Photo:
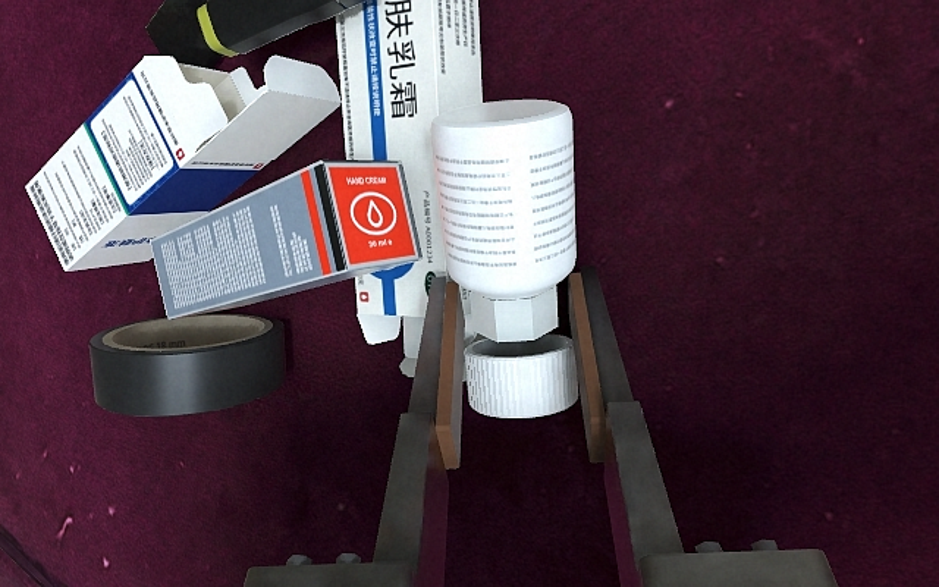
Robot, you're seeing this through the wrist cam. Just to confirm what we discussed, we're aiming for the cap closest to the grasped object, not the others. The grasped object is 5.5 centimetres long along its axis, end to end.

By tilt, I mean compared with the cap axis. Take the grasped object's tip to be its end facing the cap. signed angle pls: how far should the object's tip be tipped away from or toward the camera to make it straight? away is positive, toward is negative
-17°
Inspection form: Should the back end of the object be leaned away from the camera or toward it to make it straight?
The back end should be leaned 17° away from the camera.
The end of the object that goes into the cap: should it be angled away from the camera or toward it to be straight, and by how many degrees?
Toward the camera, 17°
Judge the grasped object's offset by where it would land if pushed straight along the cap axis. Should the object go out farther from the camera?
No
